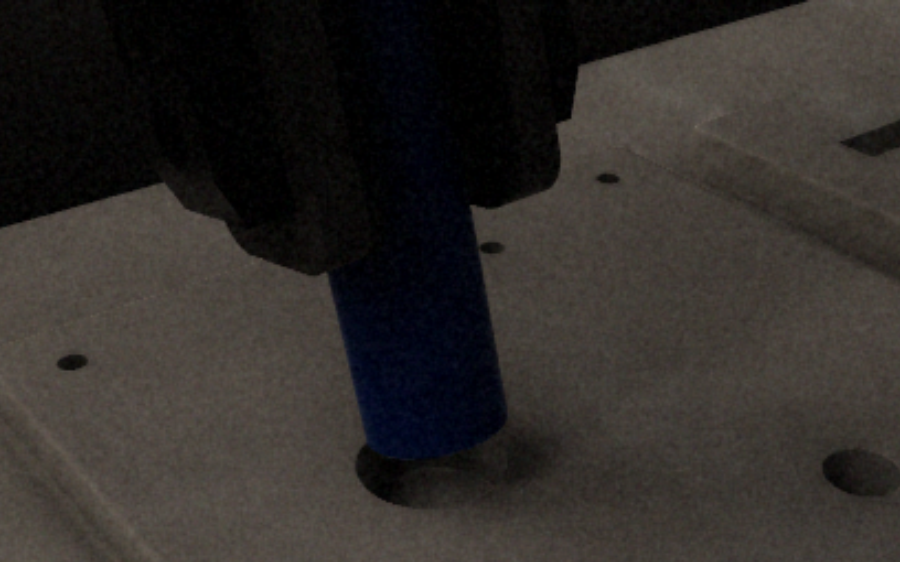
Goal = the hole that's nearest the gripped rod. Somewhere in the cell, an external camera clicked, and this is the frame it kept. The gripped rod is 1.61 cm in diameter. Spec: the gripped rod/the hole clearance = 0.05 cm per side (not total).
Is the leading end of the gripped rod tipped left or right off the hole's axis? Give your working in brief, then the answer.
Leading end at x=437, y=428
30 mm back along its center line: x=383, y=166
If it were straight, that would be at x=428, y=181
The difference has a component of 44.9 px left
At about 10.0 px/mm, that's 44.9 / 10.0 = 4.5 mm
Its top leans asin(4.5 / 30) = 9° that way, so its leading end points right
Answer: Right

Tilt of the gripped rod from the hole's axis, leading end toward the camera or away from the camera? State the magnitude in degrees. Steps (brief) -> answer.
If it were straight, the gripped rod would be seen about 55° from end-on
It's seen about 66° from end-on
Its top leans 66 - 55 = 11° away from the camera, so its leading end points toward the camera
Answer: 11° toward

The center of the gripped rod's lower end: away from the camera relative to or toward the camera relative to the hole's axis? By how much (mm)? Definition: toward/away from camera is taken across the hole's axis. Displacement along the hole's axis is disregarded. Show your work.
Leading end at x=437, y=428, hole at x=432, y=460
Gap along the axis ≈ 5.7 mm
Pushed straight in, it lands at x=439, y=469
Its miss has a component of 8.6 px toward the camera
Scale that way ≈ 5.22 px/mm
Offset = 8.6 / 5.22 = 1.6 mm
Answer: 1.6 mm toward

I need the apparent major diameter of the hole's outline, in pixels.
150

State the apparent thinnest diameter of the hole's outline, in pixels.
89

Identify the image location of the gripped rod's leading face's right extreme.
x=508, y=416

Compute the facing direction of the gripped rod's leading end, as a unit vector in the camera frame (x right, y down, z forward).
[0.15, 0.89, 0.43]

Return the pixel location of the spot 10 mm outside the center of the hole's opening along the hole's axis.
x=429, y=388

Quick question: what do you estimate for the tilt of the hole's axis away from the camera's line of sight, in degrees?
53

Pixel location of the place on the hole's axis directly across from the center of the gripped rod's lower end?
x=430, y=420
